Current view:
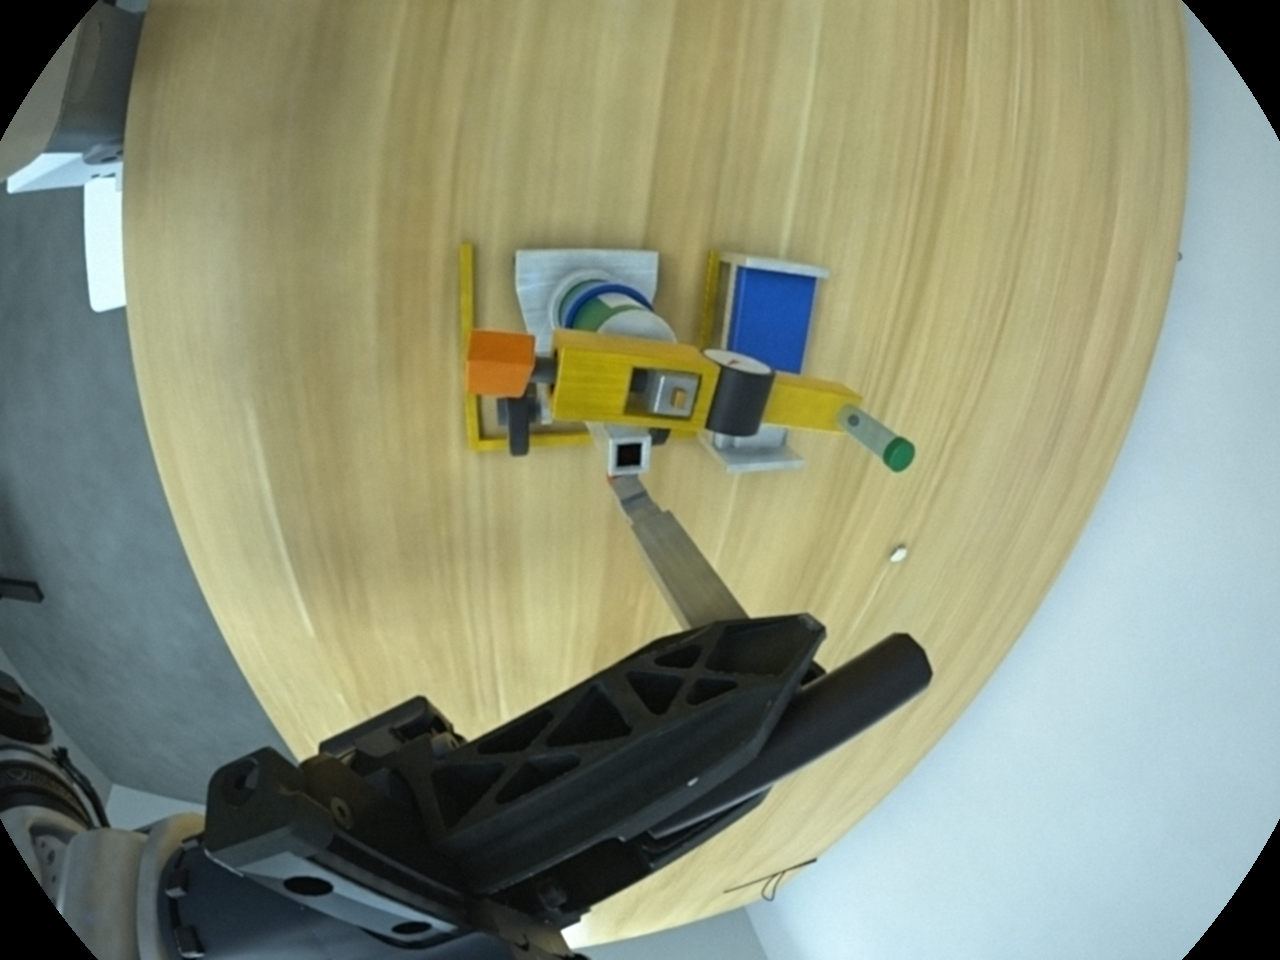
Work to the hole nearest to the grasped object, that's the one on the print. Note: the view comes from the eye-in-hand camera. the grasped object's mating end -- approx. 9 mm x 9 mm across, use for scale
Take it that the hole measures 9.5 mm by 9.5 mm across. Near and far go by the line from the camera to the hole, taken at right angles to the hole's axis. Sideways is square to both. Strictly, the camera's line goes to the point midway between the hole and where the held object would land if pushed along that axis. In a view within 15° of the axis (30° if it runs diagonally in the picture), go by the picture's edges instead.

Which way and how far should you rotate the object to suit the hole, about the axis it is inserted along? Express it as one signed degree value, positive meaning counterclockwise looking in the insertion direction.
-17.3°

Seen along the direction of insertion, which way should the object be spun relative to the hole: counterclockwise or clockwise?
It should be spun clockwise.

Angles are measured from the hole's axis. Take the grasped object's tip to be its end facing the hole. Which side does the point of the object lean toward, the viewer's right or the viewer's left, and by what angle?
The viewer's left, 3.8°

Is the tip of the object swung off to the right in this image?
No.
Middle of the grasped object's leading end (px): (622, 484)
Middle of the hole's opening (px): (630, 456)
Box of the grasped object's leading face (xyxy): [609, 471, 635, 497]
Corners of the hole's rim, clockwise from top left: (616, 444), (644, 442), (643, 467), (615, 469)
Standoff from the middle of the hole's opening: 0.016 m
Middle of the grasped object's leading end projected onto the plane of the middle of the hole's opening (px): (612, 462)
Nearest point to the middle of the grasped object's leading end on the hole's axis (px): (642, 477)
